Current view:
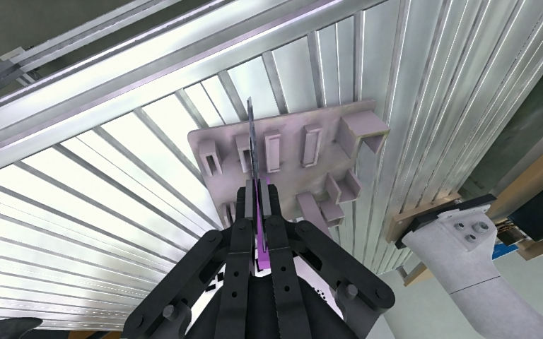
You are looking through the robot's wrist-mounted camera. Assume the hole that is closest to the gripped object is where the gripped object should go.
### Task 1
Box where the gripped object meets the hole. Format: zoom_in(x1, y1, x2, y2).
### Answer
zoom_in(160, 139, 360, 339)
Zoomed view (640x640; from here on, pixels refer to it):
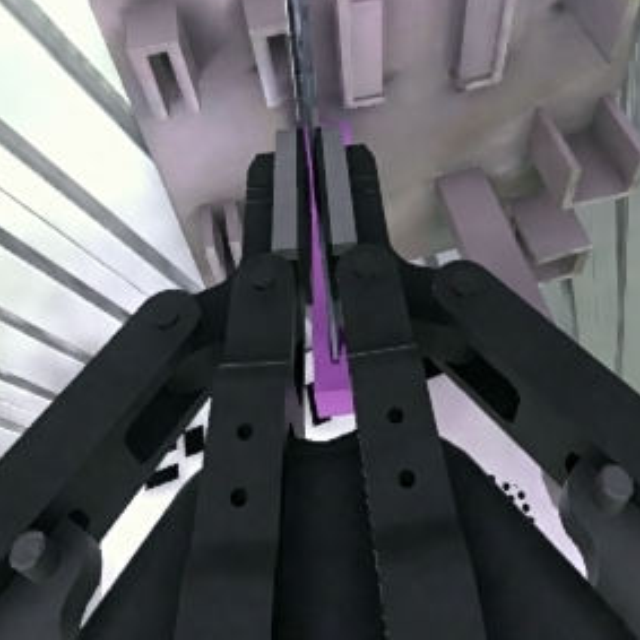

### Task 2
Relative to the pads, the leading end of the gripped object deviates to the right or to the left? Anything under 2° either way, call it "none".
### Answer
none

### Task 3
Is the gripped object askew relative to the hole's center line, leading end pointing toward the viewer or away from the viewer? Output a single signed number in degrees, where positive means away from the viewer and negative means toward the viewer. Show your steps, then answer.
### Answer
Leading end at (335, 322)
50 mm back along its center line: (320, 184)
If it were straight, that would be at (325, 236)
The difference has a component of 60.1 px away from the viewer
At about 3.19 px/mm, that's 60.1 / 3.19 = 18.8 mm
Its rear end leans asin(18.8 / 50) = 22° that way, so its leading end points toward the viewer
Answer: -22

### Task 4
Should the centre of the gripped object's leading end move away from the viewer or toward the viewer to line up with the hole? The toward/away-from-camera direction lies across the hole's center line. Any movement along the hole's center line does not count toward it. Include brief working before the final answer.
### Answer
Leading end at (335, 322), hole at (334, 314)
Gap along the axis ≈ 7.5 mm
Pushed straight in, it lands at (336, 333)
Its miss has a component of 18.7 px toward the viewer
Scale that way ≈ 3.02 px/mm
Offset = 18.7 / 3.02 = 6.2 mm
Answer: Away

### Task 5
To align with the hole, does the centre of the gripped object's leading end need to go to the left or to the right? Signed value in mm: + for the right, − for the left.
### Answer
0.0
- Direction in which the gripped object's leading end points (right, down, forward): [0.07, 0.91, 0.42]
